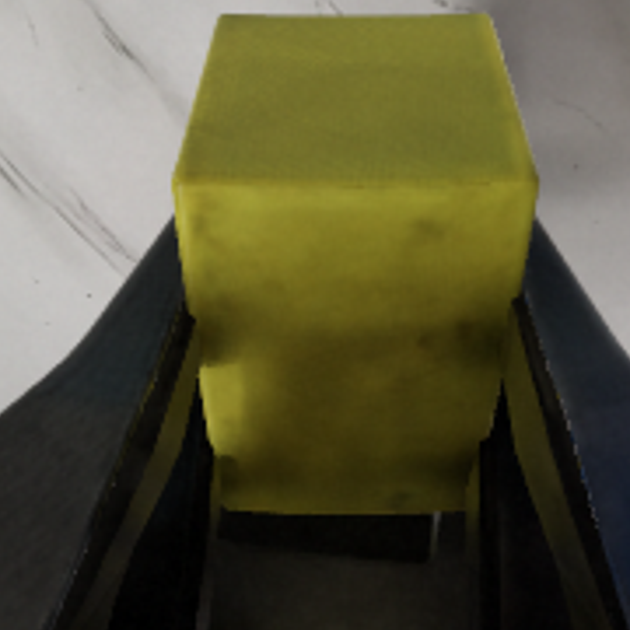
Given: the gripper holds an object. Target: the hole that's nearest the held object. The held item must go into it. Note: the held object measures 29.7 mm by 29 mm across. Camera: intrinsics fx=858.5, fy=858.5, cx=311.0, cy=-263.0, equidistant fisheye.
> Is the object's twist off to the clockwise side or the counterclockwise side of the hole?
counterclockwise

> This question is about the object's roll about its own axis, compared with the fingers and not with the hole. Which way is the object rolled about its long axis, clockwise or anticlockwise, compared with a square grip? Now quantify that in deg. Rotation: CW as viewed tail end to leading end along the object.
Anticlockwise, 1 deg

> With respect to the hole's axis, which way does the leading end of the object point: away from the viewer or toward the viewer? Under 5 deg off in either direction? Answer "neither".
Toward

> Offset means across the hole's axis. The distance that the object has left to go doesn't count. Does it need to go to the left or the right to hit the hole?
left

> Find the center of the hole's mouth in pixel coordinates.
[325, 453]

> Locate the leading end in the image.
[347, 427]

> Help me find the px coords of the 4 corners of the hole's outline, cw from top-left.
[234, 348], [451, 370], [434, 564], [183, 531]

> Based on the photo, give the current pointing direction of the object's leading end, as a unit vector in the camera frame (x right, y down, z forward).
[0.01, 0.98, 0.19]

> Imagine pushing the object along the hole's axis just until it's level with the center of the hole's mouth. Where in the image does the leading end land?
[347, 452]
